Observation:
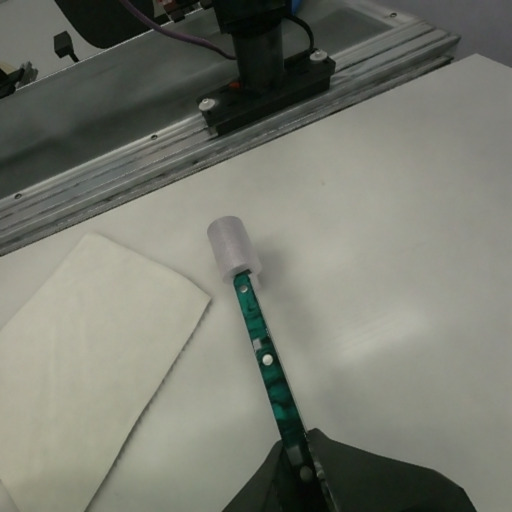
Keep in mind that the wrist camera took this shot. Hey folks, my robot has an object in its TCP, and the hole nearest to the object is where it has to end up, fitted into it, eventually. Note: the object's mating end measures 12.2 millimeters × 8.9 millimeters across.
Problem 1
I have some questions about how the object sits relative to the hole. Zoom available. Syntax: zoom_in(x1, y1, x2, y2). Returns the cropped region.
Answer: zoom_in(190, 240, 290, 340)
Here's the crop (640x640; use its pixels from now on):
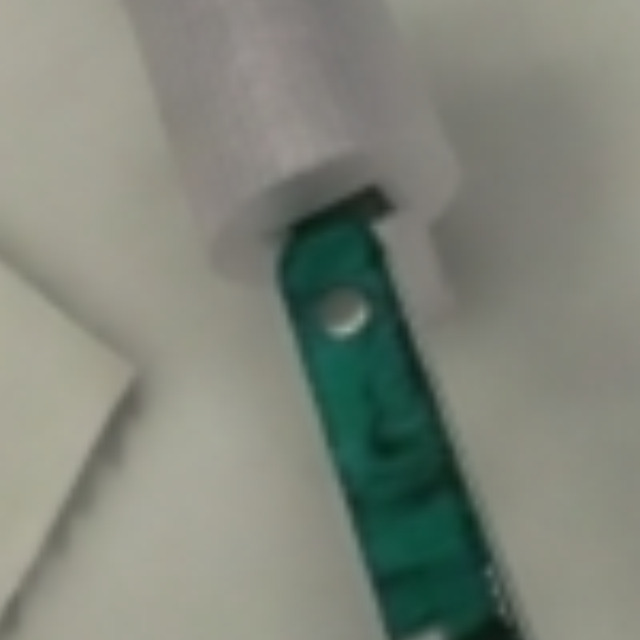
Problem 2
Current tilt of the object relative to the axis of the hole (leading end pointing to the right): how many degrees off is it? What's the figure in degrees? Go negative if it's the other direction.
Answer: 1
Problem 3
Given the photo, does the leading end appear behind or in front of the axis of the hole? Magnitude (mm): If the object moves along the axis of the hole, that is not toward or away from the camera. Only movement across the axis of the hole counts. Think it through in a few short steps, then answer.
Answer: Leading end at [325, 234], hole at [337, 221]
Gap along the axis ≈ 1.1 mm
Pushed straight in, it lands at [322, 226]
Its miss has a component of 0.6 px toward the viewer
Scale that way ≈ 3.65 px/mm
Offset = 0.6 / 3.65 = 0.2 mm
Answer: 0.2 mm in front
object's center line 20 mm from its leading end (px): [379, 391]
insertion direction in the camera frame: [-0.36, -0.81, 0.47]
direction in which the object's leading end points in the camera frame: [-0.32, -0.76, 0.56]
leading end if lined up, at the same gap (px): [340, 229]
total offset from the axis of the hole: 1.8 mm
